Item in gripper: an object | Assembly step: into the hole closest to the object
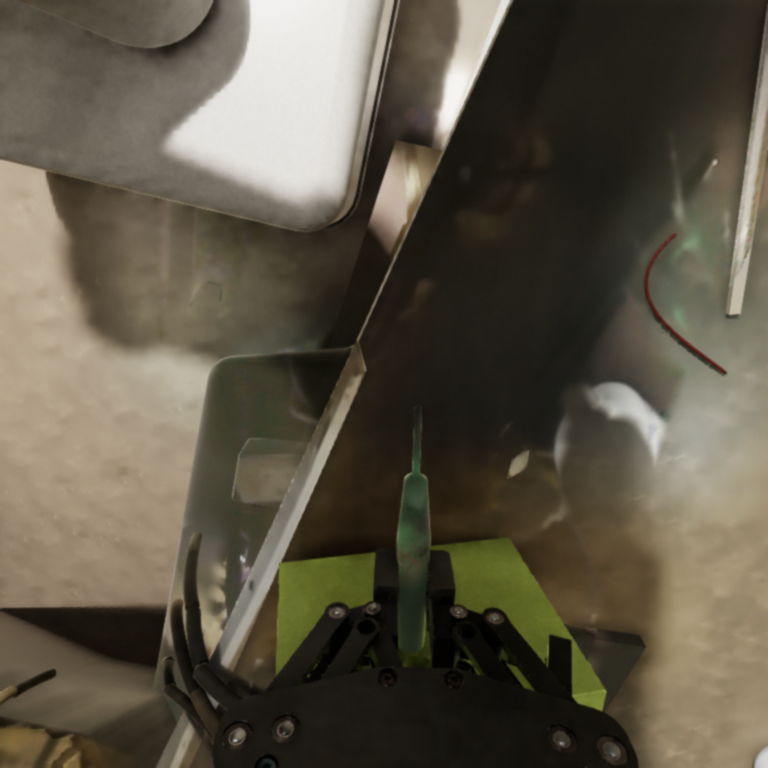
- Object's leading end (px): (410, 643)
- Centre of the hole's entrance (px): (418, 669)
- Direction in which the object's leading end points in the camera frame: [-0.01, 0.94, 0.35]
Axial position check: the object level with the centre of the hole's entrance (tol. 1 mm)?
No
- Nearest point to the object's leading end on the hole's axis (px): (418, 656)
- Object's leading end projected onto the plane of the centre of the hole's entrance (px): (409, 656)
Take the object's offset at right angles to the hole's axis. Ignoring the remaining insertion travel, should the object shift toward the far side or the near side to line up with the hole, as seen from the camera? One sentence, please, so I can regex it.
It should shift toward the near side.
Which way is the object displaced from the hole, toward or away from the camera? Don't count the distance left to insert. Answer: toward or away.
away
